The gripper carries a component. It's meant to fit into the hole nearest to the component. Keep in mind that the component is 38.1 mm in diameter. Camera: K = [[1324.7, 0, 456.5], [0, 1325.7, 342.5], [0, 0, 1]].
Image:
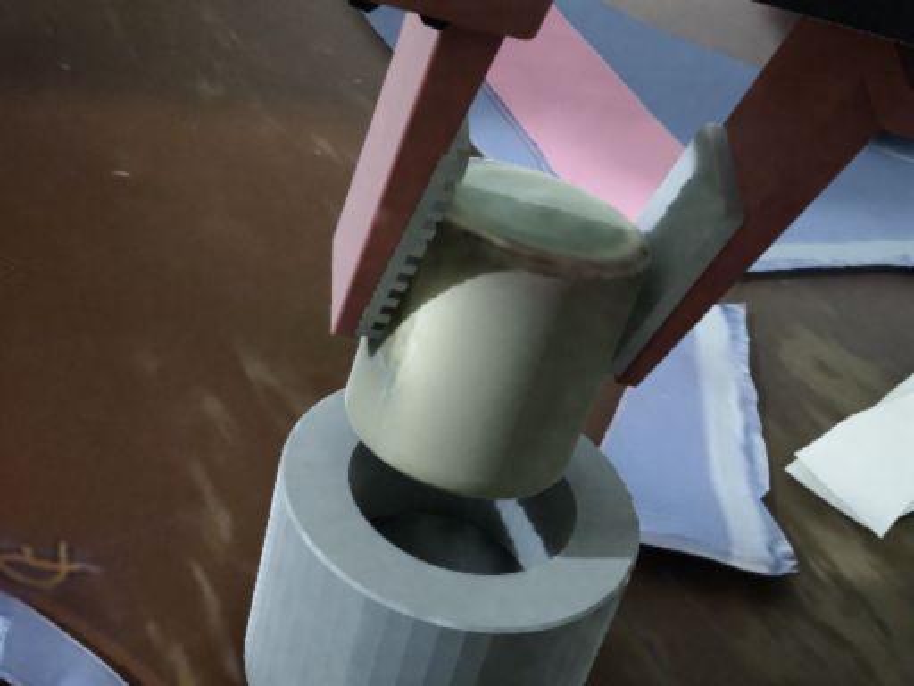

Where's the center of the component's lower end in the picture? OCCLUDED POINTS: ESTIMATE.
(455, 431)
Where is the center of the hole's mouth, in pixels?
(463, 488)
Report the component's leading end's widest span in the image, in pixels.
232 px
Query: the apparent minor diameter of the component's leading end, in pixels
119 px
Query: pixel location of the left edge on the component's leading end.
(345, 393)
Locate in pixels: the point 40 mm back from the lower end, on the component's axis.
(532, 215)
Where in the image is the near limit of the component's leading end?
(436, 493)
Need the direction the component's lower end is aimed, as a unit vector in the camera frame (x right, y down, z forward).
[-0.29, 0.84, 0.45]
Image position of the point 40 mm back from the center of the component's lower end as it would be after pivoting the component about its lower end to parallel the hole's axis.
(515, 225)
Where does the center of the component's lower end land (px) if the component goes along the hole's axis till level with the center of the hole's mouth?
(443, 470)
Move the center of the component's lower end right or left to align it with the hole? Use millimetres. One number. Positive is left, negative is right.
-4
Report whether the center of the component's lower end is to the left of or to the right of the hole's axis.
Left
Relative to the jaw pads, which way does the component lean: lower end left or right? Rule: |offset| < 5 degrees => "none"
none
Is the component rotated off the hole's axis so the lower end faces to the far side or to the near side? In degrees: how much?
Near side, 8 degrees
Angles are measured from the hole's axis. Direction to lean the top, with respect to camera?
Toward the camera.
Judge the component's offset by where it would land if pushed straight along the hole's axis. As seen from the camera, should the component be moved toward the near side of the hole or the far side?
near
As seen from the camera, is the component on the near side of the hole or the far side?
far
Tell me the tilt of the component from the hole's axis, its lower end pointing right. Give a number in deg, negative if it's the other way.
-3
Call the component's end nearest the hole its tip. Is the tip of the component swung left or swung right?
It's swung left.
